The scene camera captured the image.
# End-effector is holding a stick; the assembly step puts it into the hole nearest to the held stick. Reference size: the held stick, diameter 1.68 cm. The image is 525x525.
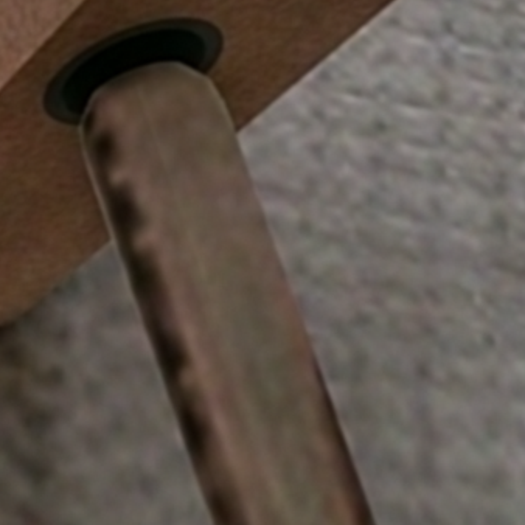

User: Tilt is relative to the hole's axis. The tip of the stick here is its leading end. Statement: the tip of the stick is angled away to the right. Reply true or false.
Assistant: true

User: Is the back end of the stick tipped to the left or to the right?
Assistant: left

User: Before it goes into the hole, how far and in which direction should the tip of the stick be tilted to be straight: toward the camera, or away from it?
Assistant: 8° away from the camera

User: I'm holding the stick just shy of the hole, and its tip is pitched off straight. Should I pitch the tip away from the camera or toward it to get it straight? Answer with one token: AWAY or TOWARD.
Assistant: AWAY
